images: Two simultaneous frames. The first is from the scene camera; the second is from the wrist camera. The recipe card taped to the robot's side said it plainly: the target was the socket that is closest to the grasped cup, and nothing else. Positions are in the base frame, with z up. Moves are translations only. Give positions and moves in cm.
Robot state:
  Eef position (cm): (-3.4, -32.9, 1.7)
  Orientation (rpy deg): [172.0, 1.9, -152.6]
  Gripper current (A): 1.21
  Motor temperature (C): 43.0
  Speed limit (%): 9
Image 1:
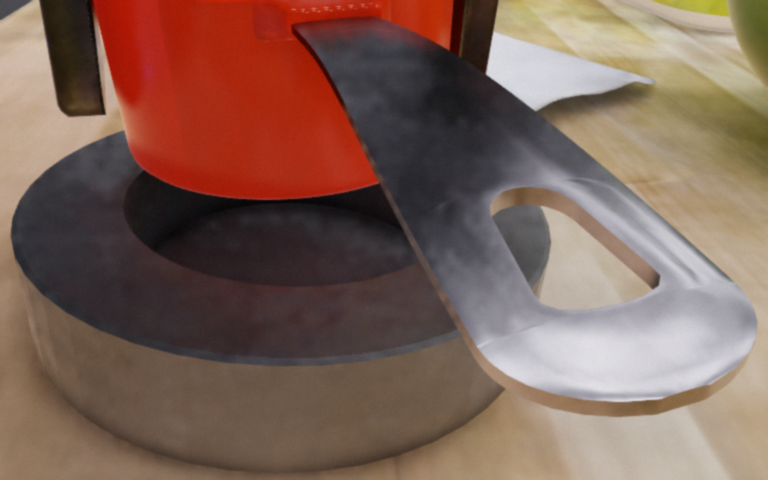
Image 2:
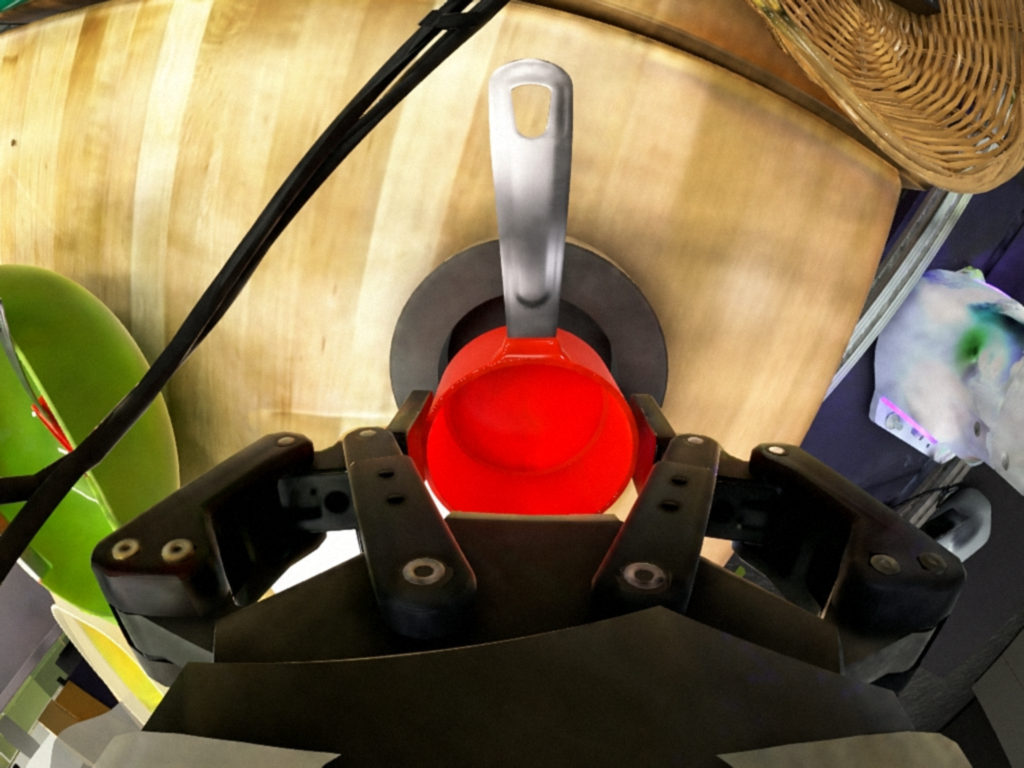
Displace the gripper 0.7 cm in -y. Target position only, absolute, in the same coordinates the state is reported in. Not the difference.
(-3.4, -33.6, 1.7)
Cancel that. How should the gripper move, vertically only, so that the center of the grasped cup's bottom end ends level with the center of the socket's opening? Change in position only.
(0.0, 0.0, -1.1)
